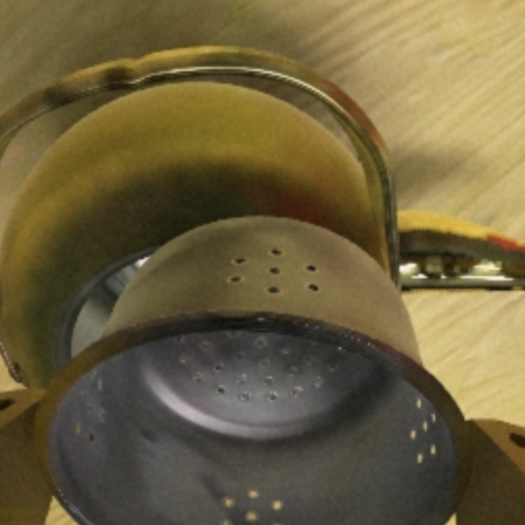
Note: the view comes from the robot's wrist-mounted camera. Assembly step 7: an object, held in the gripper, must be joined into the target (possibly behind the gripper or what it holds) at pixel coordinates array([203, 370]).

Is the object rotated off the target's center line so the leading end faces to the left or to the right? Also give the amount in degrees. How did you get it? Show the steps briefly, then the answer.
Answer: Leading end at [262, 341]
30 mm back along its center line: [255, 440]
If it were straight, that would be at [281, 440]
The difference has a component of 26.0 px to the left
At about 5.51 px/mm, that's 26.0 / 5.51 = 4.7 mm
Its back end leans asin(4.7 / 30) = 9° that way, so its leading end points to the right
Answer: Right, 9°
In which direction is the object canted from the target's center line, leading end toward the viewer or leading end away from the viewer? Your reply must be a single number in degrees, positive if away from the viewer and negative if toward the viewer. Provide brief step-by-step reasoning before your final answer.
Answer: If it were straight, the object would be seen about 38° from end-on
It's seen about 38° from end-on
Its back end leans 38 - 38 = 0°
Answer: 0
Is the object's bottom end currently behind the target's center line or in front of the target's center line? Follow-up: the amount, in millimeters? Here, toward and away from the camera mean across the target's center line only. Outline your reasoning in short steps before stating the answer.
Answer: Leading end at [262, 341], target at [203, 370]
Gap along the axis ≈ 14.1 mm
Pushed straight in, it lands at [256, 306]
Its miss has a component of 59.0 px toward the viewer
Scale that way ≈ 3.08 px/mm
Offset = 59.0 / 3.08 = 19.2 mm
Answer: In front, 19.2 mm
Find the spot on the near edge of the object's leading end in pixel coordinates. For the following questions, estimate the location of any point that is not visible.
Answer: [255, 218]
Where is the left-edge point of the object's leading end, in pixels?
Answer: [133, 341]
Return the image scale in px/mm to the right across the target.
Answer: 3.7
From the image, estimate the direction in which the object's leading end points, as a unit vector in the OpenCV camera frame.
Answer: [0.08, -0.49, 0.87]
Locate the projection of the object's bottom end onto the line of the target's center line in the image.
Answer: [205, 407]
